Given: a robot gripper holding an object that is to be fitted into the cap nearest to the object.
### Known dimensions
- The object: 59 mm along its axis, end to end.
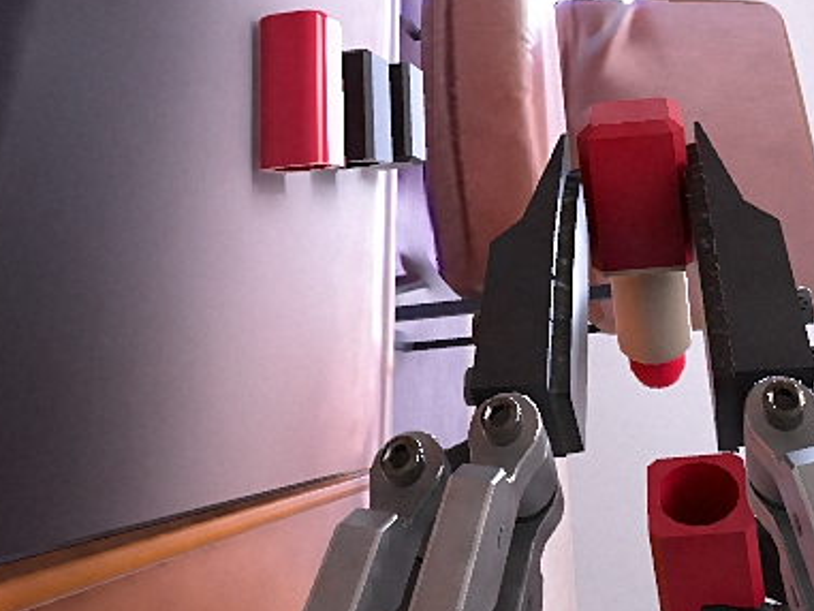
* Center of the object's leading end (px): x=659, y=381
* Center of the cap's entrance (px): x=697, y=492
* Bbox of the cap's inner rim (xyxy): [657, 462, 739, 526]
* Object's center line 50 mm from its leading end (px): x=634, y=154
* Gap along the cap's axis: 18.8 mm
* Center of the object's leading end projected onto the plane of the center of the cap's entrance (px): x=671, y=461
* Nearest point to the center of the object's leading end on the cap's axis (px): x=686, y=409
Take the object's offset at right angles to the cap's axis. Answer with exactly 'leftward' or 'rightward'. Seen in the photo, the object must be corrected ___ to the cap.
rightward
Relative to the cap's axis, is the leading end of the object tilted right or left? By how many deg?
Left, 2°
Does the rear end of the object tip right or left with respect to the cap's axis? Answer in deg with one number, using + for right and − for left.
2
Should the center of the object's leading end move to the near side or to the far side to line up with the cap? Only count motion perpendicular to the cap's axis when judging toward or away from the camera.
Near side
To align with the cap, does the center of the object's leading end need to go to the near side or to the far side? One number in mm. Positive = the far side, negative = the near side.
-9.5
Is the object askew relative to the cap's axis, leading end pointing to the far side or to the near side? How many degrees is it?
Near side, 1°
